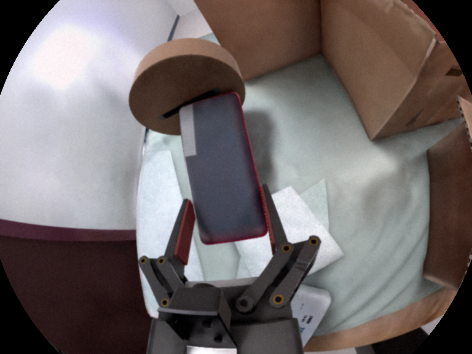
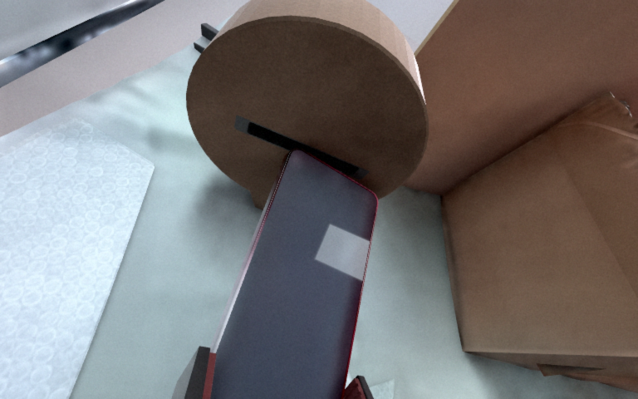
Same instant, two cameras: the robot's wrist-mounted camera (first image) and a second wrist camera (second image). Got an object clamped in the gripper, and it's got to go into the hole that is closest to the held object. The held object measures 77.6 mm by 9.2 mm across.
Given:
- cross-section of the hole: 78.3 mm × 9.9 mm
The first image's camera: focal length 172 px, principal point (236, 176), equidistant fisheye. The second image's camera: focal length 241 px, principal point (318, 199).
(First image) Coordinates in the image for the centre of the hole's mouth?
(187, 104)
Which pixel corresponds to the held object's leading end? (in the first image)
(207, 100)
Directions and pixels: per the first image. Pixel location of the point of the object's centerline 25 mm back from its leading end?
(210, 117)
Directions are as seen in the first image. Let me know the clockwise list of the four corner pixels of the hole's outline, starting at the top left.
(161, 115), (212, 89), (216, 94), (166, 118)
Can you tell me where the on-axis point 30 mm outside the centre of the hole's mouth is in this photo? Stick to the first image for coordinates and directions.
(188, 122)
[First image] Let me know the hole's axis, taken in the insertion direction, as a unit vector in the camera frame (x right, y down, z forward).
[-0.19, -0.94, 0.28]
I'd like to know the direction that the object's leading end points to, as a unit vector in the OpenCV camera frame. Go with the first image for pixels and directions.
[-0.20, -0.98, 0.07]
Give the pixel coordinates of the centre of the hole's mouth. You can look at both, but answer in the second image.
(305, 151)
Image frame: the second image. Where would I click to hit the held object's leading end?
(336, 173)
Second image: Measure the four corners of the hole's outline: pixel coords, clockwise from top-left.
(249, 121), (359, 168), (352, 175), (246, 132)
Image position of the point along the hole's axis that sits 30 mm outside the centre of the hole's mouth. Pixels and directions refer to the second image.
(297, 186)
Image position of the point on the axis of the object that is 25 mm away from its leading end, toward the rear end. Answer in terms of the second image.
(328, 205)
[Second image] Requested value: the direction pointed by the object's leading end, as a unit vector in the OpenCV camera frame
[0.26, -0.88, 0.40]
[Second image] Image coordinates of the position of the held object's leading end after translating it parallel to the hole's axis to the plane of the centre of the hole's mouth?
(337, 169)
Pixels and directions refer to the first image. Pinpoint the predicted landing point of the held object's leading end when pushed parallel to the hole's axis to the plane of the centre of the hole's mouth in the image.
(207, 98)
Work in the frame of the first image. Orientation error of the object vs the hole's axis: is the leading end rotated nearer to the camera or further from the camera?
nearer
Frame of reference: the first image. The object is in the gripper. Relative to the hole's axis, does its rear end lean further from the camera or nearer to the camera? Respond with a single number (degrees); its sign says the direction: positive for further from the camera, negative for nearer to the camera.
12
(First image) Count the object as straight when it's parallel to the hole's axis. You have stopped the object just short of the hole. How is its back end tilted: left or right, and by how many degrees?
Right, 2°
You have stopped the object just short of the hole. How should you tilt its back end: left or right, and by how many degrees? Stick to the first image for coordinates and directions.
Left, 2°
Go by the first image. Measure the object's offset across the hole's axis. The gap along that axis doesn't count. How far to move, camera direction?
8.0 mm away from the camera.
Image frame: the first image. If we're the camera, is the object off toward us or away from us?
toward us
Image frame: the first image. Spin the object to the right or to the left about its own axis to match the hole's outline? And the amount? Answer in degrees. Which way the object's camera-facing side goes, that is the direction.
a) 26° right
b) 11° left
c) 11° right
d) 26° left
b
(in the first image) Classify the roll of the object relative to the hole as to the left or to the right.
right
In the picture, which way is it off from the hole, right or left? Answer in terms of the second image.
right
